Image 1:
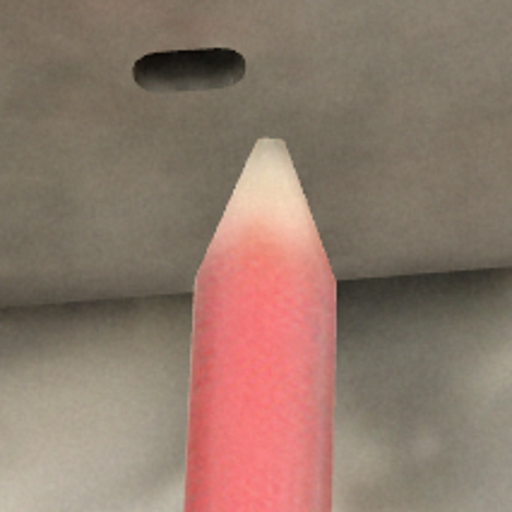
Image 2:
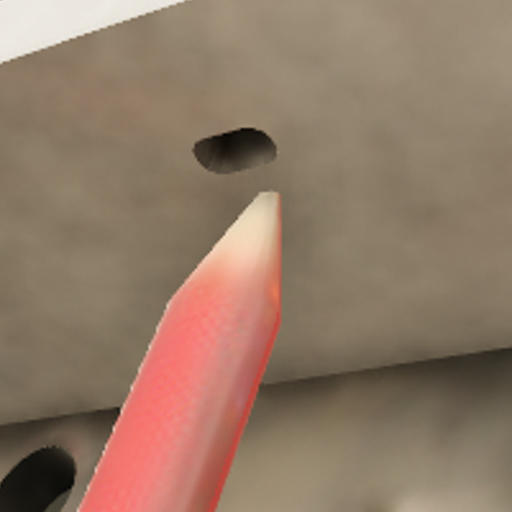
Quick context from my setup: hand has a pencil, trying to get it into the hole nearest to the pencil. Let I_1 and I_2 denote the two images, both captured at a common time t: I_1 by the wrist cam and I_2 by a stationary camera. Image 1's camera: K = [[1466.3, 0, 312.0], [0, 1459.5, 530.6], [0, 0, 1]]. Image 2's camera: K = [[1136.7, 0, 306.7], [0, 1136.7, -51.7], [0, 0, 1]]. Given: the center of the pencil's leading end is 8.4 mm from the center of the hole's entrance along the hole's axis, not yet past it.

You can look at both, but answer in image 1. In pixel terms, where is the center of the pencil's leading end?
(270, 142)
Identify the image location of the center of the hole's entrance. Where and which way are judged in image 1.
(189, 70)
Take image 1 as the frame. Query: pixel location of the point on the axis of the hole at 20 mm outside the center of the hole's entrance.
(207, 251)
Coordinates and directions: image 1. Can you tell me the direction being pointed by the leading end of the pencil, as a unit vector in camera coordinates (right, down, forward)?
[0.02, -0.95, 0.31]
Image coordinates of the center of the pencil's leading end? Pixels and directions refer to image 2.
(269, 195)
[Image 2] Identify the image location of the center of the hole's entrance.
(234, 151)
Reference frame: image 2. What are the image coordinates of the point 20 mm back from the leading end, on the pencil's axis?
(205, 358)
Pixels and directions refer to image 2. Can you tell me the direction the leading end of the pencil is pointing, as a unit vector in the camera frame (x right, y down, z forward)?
[0.29, -0.64, 0.71]
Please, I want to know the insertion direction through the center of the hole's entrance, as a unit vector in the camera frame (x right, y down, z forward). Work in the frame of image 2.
[0.20, -0.57, 0.79]
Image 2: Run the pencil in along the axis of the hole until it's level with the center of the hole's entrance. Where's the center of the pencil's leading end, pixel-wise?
(286, 141)
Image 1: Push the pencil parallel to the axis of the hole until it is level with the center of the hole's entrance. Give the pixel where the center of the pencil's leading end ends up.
(261, 69)
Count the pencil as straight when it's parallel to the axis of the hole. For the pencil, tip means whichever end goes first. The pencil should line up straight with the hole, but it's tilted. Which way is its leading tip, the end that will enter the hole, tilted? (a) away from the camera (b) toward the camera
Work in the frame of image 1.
b
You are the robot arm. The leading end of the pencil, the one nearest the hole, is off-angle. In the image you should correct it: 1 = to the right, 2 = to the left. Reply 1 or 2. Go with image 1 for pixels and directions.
2
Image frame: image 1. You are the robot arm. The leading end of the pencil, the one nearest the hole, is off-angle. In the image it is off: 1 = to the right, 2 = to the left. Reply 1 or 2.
1
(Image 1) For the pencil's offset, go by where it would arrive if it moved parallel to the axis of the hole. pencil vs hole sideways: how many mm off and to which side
6.8 mm, right
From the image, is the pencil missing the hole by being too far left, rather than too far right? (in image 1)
No
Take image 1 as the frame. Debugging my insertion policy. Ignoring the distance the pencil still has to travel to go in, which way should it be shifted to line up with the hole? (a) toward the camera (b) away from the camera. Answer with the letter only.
a
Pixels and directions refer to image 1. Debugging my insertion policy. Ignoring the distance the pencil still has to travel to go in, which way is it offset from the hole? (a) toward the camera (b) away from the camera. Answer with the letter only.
b
